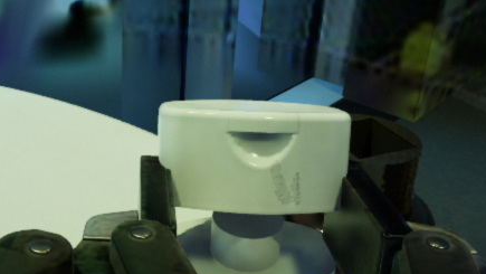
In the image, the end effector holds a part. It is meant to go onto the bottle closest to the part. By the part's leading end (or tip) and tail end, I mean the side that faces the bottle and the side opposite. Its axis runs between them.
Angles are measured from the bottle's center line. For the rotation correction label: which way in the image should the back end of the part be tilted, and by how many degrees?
Right, 2°
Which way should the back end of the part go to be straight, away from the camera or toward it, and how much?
Toward the camera, 19 degrees.
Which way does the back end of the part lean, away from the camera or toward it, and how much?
Away from the camera, 19 degrees.
